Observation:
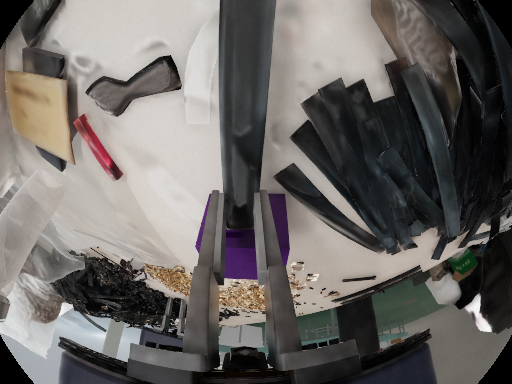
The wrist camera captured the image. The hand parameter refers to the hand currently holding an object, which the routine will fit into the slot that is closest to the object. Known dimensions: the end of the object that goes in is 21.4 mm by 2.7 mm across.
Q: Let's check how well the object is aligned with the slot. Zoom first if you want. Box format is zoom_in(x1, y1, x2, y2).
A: zoom_in(180, 130, 300, 250)
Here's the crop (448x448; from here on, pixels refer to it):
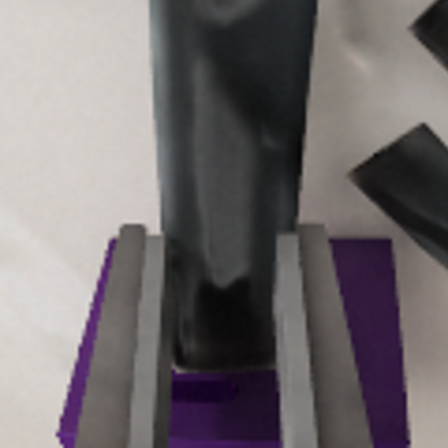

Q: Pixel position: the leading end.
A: [228, 366]

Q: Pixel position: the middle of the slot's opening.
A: [176, 390]

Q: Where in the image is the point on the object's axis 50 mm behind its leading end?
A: [230, 156]

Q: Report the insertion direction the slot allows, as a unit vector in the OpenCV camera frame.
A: [0.03, 0.74, 0.67]

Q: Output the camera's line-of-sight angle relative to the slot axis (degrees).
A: 36.7°

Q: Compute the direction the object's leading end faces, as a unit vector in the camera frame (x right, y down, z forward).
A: [-0.06, 0.73, 0.68]

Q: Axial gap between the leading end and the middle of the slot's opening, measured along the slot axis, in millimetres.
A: 5.1 mm

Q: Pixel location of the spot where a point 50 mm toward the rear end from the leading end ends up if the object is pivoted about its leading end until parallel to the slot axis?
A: [201, 153]

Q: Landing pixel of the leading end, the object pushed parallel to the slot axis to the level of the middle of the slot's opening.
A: [230, 382]

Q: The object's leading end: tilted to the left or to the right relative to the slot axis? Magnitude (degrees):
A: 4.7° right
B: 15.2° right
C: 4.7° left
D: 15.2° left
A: C

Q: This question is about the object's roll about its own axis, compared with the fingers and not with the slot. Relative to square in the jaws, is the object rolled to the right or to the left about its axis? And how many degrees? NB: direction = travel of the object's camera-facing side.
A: Right, 1.8°

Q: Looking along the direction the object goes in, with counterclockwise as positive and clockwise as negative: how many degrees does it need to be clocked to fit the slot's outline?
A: -7.1°

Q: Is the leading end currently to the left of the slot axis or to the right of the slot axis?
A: Right

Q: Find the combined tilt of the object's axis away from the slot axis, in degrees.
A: 5.0°
